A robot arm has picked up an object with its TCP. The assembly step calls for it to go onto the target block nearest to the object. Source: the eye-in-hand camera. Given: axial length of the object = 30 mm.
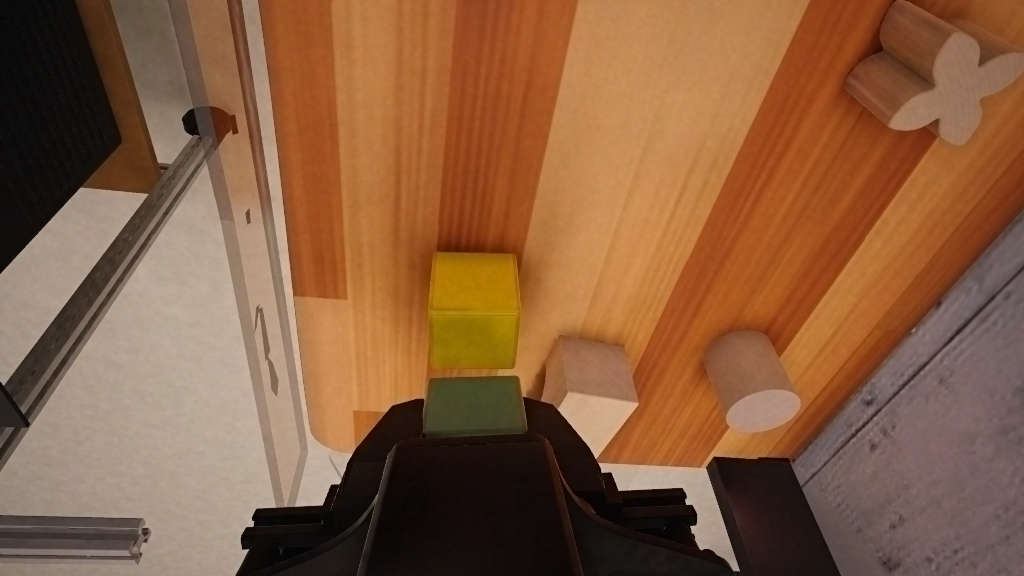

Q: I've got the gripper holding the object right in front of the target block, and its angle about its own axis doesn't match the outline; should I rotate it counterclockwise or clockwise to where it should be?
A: Rotate it 2° clockwise.
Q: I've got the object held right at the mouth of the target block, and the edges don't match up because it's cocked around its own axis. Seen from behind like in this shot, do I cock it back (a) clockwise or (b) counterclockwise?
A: a
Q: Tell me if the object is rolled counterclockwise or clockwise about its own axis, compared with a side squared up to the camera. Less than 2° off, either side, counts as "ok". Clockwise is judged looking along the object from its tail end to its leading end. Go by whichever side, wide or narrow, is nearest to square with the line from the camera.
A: ok
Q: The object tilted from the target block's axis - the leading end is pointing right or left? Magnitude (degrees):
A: 0°
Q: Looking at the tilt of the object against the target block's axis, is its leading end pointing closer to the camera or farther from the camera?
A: Farther
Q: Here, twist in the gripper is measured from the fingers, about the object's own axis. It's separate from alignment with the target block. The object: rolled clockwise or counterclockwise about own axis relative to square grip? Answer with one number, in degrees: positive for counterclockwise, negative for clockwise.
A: 0
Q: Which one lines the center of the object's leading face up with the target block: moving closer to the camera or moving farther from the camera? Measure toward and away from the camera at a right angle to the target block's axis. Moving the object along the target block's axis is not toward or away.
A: Closer
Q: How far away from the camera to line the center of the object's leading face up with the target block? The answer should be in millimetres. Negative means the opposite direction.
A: -12.7
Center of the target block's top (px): (474,342)
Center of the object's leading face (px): (474,413)
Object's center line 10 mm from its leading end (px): (474,433)
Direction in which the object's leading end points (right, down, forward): [-0.07, -0.38, 0.92]
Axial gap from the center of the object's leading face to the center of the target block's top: 18.1 mm
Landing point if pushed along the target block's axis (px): (474,368)
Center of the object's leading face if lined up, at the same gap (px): (473,388)
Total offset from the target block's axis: 12.7 mm
